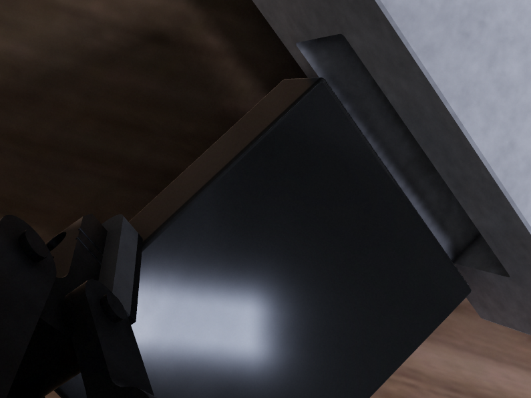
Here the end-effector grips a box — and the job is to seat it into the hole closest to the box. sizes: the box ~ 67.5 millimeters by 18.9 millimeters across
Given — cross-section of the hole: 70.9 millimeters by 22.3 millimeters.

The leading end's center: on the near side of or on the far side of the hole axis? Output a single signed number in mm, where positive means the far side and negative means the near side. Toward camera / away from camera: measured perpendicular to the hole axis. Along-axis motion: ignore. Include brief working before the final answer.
Leading end at (382, 183), hole at (402, 160)
Gap along the axis ≈ 3.8 mm
Pushed straight in, it lands at (393, 172)
Its miss has a component of 15.2 px to the far side
Scale that way ≈ 1.66 px/mm
Offset = 15.2 / 1.66 = 9.2 mm
=> 9.2
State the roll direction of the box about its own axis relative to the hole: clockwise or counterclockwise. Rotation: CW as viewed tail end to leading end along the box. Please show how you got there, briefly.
Across its leading end, its midline runs from (306, 74) to (451, 280)
Matched to the hole, that would run from (303, 74) to (455, 281)
So it's rolled about 2° clockwise
=> Clockwise
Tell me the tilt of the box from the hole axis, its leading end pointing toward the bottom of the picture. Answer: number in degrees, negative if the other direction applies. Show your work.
Leading end at (382, 183)
50 mm back along its center line: (236, 326)
If it were straight, that would be at (235, 325)
The difference has a component of 1.6 px toward the bottom of the picture
At about 4.35 px/mm, that's 1.6 / 4.35 = 0.4 mm
Its tail end leans asin(0.4 / 50) = 0° that way
=> 0
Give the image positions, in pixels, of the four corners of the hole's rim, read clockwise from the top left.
(294, 43), (342, 33), (511, 278), (451, 262)
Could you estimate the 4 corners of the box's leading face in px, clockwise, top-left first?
(287, 75), (326, 73), (476, 288), (429, 273)
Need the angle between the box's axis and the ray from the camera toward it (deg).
69
